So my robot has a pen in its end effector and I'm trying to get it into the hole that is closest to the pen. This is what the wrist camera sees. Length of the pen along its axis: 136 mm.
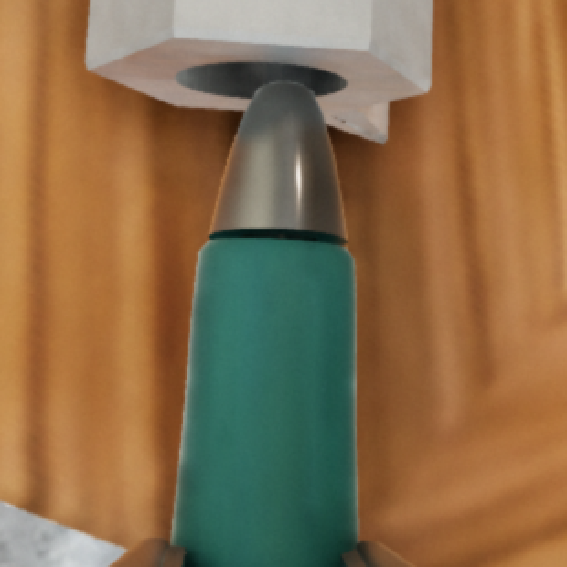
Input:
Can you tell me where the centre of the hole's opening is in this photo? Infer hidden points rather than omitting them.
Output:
(260, 81)
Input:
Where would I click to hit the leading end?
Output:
(285, 87)
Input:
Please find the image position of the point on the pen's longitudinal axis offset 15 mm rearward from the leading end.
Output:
(274, 318)
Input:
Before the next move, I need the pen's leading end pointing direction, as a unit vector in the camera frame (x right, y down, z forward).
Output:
[0.03, -0.97, 0.25]
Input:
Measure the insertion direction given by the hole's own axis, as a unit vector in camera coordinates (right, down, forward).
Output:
[0.04, -0.98, 0.19]
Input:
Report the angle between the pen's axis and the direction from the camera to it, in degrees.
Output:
73
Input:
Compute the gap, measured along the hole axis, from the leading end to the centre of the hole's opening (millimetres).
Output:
1.2
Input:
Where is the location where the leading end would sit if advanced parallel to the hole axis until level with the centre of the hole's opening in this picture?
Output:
(286, 68)
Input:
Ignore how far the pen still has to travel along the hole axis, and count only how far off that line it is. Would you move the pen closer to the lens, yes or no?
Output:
No
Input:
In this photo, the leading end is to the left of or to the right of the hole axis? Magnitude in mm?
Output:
1.7 mm right
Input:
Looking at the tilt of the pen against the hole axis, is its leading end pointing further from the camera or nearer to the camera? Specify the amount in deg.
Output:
4 deg further
